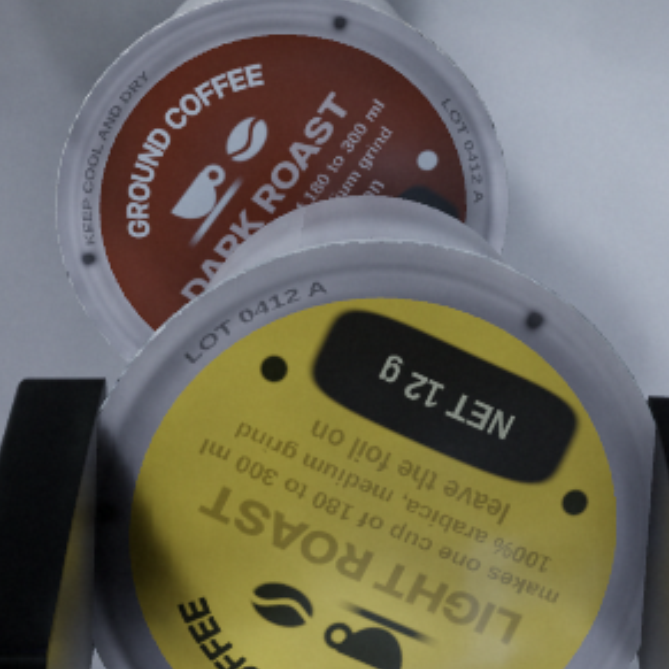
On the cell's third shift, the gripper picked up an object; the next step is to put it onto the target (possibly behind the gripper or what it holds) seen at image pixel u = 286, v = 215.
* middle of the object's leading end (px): (363, 364)
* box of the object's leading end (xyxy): [186, 192, 538, 533]
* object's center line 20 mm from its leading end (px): (368, 430)
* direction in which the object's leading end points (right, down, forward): [-0.10, -0.13, 0.99]
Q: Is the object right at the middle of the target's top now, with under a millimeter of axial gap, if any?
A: no
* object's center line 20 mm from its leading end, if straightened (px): (370, 450)
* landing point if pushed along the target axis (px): (359, 301)
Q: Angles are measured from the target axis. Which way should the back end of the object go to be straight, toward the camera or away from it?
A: Away from the camera, by 6°.
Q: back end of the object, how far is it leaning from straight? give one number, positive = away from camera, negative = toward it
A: -6°
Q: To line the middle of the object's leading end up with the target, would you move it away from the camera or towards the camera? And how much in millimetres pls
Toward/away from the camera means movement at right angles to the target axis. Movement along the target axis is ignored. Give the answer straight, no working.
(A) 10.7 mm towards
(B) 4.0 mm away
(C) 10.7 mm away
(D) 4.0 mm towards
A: A
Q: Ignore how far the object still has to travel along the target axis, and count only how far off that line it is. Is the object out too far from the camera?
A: Yes
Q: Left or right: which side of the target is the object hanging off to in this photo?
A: right
